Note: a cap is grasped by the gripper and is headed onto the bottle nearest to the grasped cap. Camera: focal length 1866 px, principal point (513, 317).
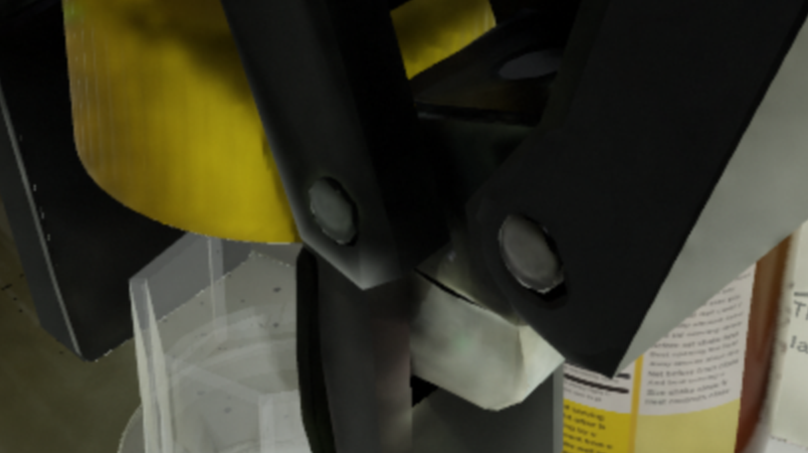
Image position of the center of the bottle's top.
(298, 296)
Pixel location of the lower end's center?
(290, 127)
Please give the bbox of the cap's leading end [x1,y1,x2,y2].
[75, 27, 499, 247]
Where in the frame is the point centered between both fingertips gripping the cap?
(292, 408)
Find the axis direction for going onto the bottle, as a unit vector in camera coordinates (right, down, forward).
[-0.05, 0.79, 0.61]
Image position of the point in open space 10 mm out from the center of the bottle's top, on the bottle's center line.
(295, 198)
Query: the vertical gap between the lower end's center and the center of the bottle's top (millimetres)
14
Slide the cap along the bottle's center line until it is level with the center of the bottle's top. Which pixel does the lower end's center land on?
(294, 265)
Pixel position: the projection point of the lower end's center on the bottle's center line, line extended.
(294, 157)
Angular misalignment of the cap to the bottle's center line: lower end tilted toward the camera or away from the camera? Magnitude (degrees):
0°
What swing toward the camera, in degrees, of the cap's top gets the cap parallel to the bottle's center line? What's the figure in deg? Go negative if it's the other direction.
0
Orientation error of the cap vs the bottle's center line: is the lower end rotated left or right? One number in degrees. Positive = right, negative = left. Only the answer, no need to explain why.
0
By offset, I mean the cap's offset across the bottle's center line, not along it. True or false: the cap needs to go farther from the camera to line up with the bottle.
False
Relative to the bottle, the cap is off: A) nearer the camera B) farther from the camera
B
